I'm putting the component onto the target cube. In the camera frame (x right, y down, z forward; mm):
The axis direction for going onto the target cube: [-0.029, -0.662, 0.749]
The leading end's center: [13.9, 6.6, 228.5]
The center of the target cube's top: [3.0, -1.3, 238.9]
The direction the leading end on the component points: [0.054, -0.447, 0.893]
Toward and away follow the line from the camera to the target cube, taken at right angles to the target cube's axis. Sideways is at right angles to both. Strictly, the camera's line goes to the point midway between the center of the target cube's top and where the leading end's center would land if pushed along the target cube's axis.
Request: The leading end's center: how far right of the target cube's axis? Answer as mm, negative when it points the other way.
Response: 10.5

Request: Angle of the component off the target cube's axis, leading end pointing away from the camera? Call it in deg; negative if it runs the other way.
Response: 15

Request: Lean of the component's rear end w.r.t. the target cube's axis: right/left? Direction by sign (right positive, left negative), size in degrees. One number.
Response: -3
